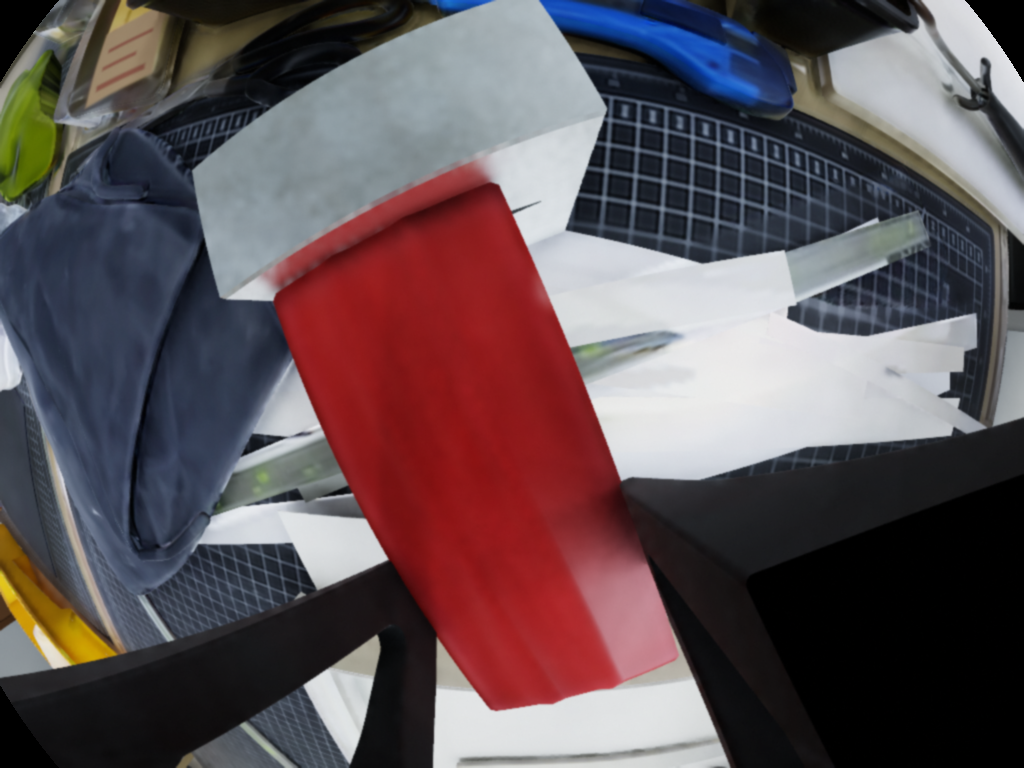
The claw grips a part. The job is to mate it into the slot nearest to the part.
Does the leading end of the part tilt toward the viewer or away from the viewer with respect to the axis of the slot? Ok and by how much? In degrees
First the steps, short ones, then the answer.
If it were straight, the part would be seen about 71° from end-on
It's seen about 69° from end-on
Its back end leans 71 - 69 = 2° toward the viewer, so its leading end points away from the viewer
Answer: Away, 2°
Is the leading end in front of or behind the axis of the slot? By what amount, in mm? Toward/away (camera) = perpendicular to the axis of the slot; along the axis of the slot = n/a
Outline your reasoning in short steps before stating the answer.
Leading end at (374, 237), slot at (444, 241)
Gap along the axis ≈ 0.3 mm
Pushed straight in, it lands at (373, 235)
Its miss has a component of 31.7 px toward the viewer
Scale that way ≈ 1.53 px/mm
Offset = 31.7 / 1.53 = 20.7 mm
Answer: In front, 20.7 mm
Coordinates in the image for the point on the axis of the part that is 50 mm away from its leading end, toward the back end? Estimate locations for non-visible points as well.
(493, 515)
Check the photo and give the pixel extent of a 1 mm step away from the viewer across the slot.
1.2
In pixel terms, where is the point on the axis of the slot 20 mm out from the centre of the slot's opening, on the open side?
(479, 326)
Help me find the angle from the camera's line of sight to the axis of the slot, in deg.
75°
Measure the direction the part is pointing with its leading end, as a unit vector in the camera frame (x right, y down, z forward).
[-0.39, -0.92, -0.10]
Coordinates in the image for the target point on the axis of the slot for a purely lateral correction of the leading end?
(444, 242)
